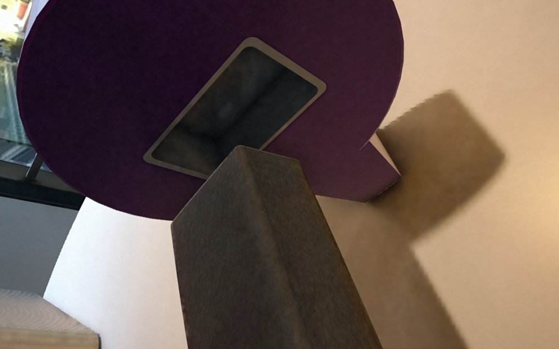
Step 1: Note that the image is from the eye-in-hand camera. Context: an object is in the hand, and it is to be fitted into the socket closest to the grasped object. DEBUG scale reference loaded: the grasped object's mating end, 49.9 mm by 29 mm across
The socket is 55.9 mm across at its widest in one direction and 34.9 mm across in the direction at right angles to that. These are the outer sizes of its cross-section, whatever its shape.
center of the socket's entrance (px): (233, 123)
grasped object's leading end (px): (231, 190)
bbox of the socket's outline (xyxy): [148, 40, 321, 180]
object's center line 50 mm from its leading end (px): (268, 324)
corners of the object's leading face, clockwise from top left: (234, 139), (298, 157), (229, 229), (168, 222)
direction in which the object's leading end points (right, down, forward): [-0.29, -0.76, 0.58]

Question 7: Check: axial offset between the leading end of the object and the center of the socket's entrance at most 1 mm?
no
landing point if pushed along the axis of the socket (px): (224, 163)

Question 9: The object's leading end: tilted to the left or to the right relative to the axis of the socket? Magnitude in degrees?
left, 1.4 degrees

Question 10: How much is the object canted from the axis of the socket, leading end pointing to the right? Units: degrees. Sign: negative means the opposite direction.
-1.4

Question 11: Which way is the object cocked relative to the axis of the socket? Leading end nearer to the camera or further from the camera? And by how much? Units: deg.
nearer, 0.1 degrees

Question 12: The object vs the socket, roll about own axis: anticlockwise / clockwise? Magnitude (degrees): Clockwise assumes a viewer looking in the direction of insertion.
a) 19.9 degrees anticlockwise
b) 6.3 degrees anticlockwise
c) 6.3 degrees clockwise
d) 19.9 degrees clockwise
b

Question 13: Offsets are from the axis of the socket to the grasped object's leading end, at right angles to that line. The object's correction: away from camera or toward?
Toward the camera.

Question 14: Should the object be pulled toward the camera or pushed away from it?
pulled
